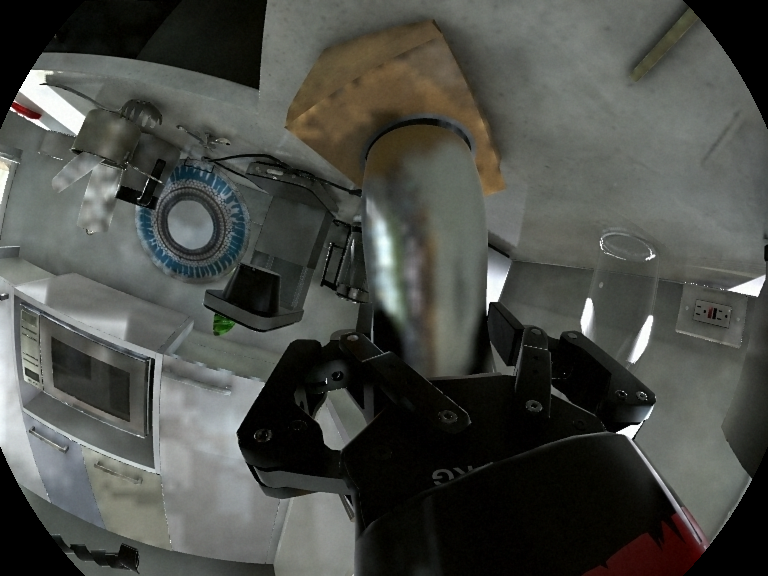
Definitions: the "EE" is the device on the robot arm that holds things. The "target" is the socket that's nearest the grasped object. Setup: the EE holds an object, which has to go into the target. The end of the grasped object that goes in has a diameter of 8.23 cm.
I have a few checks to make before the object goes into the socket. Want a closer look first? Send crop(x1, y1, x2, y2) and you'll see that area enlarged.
crop(210, 0, 660, 450)
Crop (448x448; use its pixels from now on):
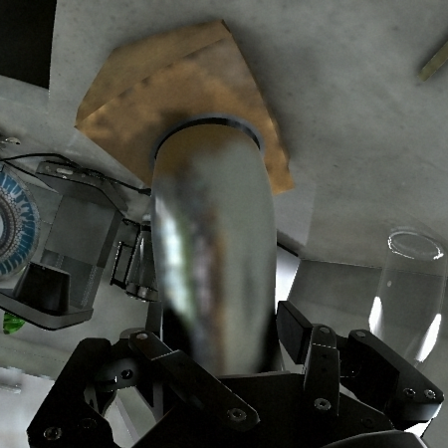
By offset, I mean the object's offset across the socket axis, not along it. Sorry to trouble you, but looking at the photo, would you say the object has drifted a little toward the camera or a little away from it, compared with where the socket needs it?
toward
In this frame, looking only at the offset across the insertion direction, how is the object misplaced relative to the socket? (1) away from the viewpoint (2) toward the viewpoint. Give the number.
2
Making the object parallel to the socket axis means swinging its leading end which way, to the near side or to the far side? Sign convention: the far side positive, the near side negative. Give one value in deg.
3
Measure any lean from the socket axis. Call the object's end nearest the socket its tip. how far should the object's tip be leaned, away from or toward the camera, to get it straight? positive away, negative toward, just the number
+3°
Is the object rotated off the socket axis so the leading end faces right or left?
right
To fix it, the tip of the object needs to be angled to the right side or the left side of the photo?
It needs to be angled to the left side.
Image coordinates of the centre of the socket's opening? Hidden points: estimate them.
(208, 159)
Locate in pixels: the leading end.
(208, 158)
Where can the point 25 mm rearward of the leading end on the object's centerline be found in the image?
(210, 184)
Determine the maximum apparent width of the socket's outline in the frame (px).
107
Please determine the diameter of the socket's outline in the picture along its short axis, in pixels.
73
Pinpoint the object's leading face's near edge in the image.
(198, 123)
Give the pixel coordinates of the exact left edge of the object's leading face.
(160, 166)
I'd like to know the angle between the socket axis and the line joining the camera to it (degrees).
46
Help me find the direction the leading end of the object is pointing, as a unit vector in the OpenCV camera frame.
[0.00, -0.97, 0.25]
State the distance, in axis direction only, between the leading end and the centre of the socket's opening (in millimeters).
6.7
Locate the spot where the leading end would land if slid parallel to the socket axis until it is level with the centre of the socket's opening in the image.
(206, 152)
